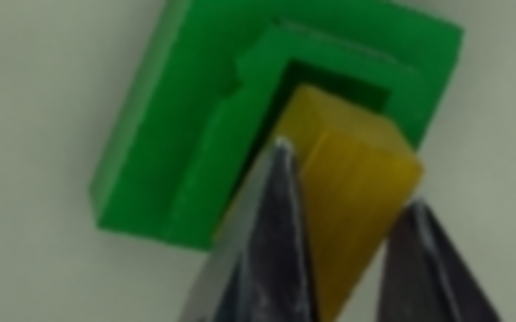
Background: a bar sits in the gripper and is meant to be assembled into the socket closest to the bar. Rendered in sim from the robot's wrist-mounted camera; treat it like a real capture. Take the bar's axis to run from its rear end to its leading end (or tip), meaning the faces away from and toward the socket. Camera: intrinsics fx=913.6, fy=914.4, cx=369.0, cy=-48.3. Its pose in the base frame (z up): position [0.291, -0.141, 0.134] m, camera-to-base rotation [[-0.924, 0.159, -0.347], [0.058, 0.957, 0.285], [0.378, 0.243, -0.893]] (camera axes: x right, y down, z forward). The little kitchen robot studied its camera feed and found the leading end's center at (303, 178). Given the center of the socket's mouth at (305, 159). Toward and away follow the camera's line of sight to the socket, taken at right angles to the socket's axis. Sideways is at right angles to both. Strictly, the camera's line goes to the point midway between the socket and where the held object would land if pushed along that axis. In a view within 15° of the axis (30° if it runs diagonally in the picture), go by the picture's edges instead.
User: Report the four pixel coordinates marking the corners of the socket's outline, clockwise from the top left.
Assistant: (288, 56), (393, 89), (319, 255), (212, 233)
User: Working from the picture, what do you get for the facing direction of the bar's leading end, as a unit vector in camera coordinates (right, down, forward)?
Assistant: [-0.29, -0.28, 0.91]
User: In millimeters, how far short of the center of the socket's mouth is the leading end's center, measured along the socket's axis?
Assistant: 3.8 mm
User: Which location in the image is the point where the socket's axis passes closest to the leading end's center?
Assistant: (313, 171)
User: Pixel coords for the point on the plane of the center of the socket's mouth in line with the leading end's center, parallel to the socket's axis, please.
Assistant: (294, 166)
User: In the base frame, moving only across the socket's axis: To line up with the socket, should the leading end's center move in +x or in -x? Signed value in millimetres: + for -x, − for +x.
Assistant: +1.6
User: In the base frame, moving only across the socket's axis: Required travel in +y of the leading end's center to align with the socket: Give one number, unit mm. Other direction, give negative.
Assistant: -0.7
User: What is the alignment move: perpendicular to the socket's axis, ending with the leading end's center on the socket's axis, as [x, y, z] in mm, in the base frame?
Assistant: [-1.6, -0.7, 0.0]
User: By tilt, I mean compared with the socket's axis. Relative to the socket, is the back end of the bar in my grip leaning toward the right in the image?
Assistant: No
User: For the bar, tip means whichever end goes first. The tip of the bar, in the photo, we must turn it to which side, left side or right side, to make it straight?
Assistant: left
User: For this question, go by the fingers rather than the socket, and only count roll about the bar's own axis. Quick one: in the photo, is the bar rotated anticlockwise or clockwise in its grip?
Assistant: It's rotated clockwise in its grip.
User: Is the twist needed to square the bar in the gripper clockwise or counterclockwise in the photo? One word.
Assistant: counterclockwise
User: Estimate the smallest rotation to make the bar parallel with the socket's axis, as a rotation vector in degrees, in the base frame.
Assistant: [2, -5, 0]
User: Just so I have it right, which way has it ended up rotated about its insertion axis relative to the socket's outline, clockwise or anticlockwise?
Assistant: Clockwise
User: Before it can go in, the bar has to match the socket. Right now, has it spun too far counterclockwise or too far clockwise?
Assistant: clockwise
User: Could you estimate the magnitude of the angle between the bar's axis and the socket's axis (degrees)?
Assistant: 5.6 deg
